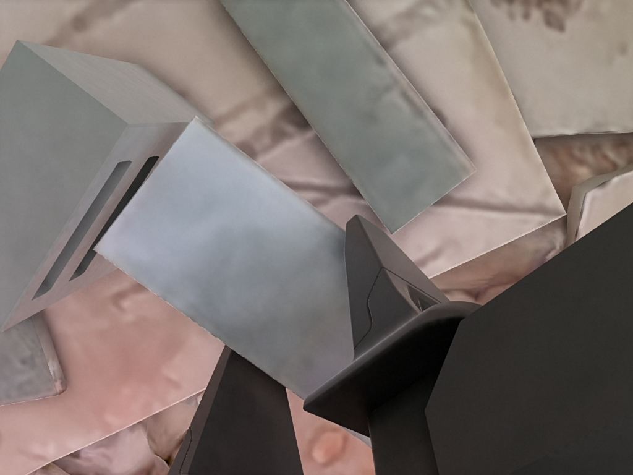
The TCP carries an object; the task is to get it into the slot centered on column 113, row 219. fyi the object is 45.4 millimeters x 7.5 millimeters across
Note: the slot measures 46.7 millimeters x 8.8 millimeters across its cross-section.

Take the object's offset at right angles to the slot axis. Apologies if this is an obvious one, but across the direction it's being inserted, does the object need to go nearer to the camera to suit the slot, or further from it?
further

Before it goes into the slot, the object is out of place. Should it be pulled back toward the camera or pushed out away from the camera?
Pushed out

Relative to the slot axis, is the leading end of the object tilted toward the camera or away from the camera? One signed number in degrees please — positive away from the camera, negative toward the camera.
-0.7

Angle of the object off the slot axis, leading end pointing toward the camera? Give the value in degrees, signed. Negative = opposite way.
0.7

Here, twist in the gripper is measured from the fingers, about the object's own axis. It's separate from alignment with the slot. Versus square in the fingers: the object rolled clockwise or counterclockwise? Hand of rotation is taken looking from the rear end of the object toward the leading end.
clockwise

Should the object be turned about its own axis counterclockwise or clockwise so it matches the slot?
counterclockwise

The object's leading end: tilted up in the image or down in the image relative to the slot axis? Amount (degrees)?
down, 0.8°

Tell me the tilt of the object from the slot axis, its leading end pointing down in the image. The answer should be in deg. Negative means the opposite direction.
0.8

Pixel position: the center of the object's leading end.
(145, 182)

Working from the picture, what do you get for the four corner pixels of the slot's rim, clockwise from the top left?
(148, 157), (160, 155), (82, 274), (67, 282)

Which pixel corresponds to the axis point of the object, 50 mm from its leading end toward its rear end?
(293, 290)

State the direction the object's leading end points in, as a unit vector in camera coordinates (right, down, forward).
[-0.80, -0.59, -0.04]

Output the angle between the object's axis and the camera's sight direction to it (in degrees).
75.4°

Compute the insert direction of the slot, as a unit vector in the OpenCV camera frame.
[-0.80, -0.60, -0.02]

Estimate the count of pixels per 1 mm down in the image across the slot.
3.4

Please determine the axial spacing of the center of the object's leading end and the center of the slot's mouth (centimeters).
0.47 cm

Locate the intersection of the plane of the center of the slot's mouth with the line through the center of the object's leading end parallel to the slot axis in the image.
(132, 171)

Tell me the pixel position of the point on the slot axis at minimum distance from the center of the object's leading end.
(126, 229)
